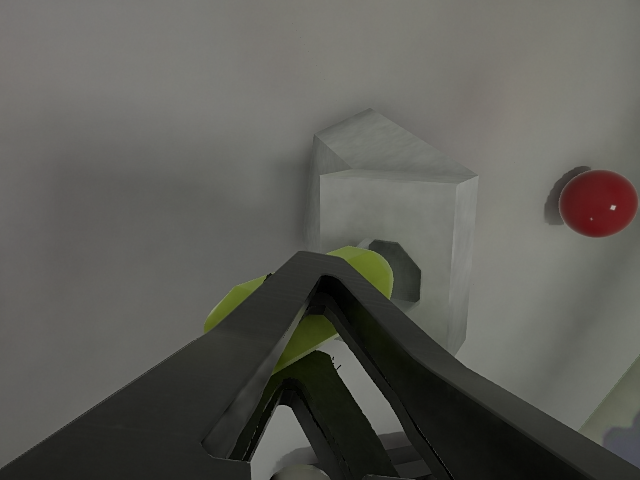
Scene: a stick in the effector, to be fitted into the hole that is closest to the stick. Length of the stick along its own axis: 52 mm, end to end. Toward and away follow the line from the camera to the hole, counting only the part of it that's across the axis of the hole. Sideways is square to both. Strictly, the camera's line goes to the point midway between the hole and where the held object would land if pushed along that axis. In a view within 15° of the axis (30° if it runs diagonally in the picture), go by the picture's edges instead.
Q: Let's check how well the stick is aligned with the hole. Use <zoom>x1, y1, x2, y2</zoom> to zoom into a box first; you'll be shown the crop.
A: <zoom>260, 180, 450, 370</zoom>
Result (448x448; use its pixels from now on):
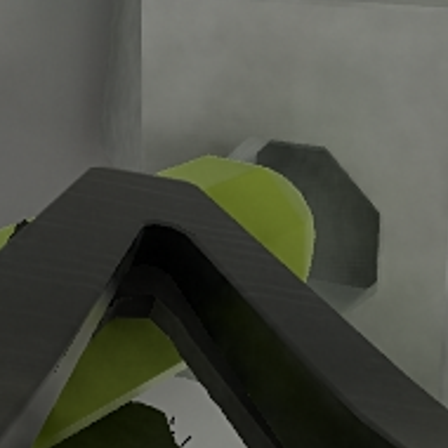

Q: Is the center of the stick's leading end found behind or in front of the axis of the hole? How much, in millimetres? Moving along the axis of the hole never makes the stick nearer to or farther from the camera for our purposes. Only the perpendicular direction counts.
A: behind, 0.1 mm

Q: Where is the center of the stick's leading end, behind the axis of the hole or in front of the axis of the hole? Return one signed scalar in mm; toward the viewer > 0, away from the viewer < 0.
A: -0.1

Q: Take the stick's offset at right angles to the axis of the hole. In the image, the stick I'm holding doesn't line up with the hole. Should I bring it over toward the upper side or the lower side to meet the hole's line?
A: lower

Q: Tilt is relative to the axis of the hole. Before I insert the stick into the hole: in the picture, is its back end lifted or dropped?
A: Lifted

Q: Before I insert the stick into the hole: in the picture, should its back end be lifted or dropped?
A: Dropped

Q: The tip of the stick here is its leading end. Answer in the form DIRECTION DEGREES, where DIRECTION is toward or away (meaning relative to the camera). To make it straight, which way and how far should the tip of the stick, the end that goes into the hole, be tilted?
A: away 7.4

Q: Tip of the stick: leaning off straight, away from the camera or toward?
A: Toward

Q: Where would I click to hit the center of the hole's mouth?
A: (283, 236)

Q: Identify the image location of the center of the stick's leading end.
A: (268, 223)

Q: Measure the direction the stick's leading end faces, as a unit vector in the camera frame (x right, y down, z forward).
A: [0.65, -0.21, 0.73]

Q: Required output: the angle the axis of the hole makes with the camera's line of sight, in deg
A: 30.1 degrees

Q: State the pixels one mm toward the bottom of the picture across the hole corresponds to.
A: 8.5

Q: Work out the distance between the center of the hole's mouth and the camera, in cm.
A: 12.9 cm

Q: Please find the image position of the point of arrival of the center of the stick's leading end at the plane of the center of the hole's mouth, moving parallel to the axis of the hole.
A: (272, 220)
